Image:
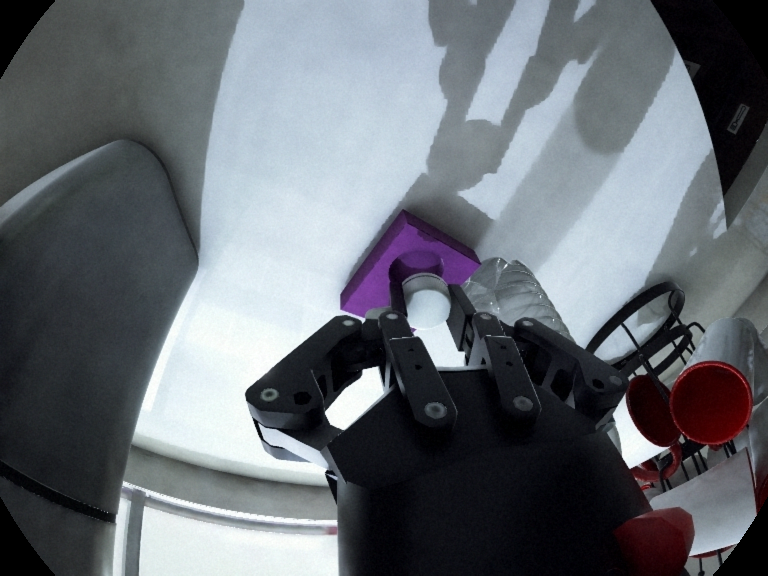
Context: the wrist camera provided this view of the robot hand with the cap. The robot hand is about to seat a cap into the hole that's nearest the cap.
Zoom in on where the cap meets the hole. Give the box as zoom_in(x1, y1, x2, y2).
zoom_in(360, 230, 480, 350)
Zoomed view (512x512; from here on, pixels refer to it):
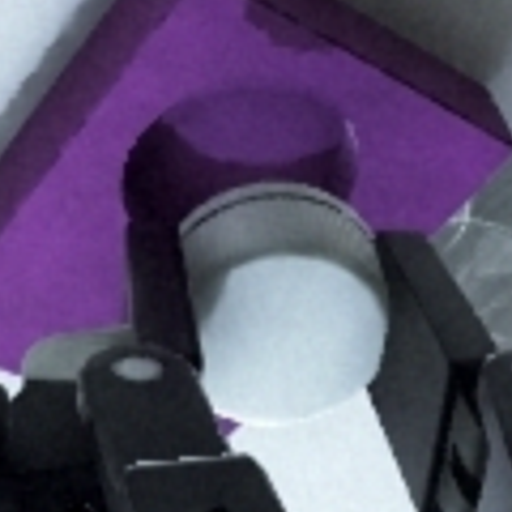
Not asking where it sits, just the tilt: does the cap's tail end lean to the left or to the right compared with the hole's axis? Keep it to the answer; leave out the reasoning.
left
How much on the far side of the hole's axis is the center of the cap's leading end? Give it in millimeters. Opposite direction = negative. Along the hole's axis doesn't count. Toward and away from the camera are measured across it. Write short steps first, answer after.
Leading end at (269, 277), hole at (241, 178)
Gap along the axis ≈ 21.8 mm
Pushed straight in, it lands at (240, 176)
Its miss has a component of 2.5 px nearer to the camera
Scale that way ≈ 5.03 px/mm
Offset = 2.5 / 5.03 = 0.5 mm
So: -0.5
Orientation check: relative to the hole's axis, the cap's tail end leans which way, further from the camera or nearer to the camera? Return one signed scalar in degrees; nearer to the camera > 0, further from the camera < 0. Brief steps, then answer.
Leading end at (269, 277)
10 mm back along its center line: (277, 320)
If it were straight, that would be at (284, 330)
The difference has a component of 9.9 px nearer to the camera
At about 5.09 px/mm, that's 9.9 / 5.09 = 1.9 mm
Its tail end leans asin(1.9 / 10) = 11° that way, so its leading end points further from the camera
So: 11
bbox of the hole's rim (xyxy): [121, 79, 358, 267]
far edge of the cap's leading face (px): (291, 361)
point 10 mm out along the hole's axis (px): (254, 223)
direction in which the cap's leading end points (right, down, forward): [0.00, -0.54, 0.84]
